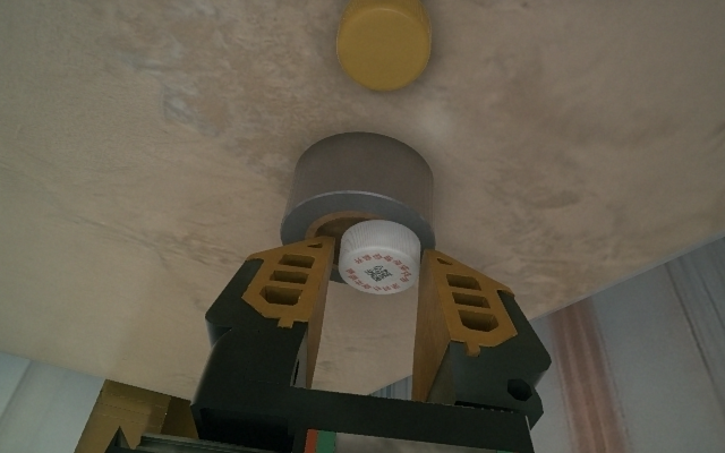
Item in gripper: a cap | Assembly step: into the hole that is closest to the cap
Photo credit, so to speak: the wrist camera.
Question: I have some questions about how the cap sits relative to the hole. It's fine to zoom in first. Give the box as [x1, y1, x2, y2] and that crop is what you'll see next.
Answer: [240, 110, 480, 350]
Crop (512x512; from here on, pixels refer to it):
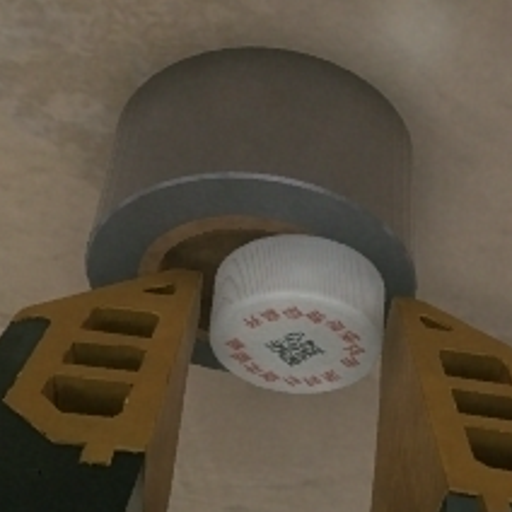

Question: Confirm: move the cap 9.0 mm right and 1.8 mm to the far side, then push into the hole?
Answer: Not yet. That move goes the wrong way. Move the cap 9.0 mm left and 1.8 mm to the far side. Then slide it straight in.

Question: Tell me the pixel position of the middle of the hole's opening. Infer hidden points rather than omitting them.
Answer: (249, 288)

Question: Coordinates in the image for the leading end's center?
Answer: (299, 289)

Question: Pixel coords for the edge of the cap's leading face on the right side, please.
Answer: (383, 298)

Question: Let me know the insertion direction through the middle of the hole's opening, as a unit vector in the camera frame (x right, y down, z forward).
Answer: [0.08, -0.78, 0.62]

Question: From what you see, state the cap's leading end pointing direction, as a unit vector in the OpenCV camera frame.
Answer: [0.09, -0.76, 0.65]

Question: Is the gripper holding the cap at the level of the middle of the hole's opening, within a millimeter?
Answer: yes

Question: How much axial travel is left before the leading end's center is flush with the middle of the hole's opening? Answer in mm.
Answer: 0.5 mm

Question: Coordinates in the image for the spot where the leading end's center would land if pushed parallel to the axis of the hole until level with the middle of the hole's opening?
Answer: (299, 287)

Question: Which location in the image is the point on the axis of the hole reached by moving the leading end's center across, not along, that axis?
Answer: (249, 291)
